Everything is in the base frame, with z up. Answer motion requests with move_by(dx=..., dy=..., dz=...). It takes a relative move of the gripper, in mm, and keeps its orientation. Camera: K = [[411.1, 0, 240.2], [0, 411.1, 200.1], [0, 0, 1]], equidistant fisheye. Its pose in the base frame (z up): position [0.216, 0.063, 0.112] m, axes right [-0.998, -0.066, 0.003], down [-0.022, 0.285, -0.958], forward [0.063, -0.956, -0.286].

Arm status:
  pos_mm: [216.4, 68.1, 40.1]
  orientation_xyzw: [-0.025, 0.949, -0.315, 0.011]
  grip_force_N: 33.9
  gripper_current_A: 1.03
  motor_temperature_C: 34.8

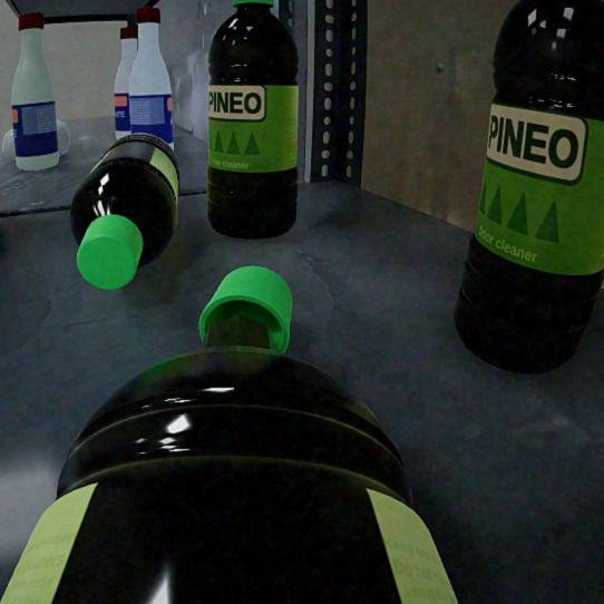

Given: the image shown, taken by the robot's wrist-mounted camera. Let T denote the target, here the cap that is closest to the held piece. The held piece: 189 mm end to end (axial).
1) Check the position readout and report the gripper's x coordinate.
216.4
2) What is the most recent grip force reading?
33.9 N
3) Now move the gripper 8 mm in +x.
move_by(dx=8.0, dy=0.0, dz=0.0)
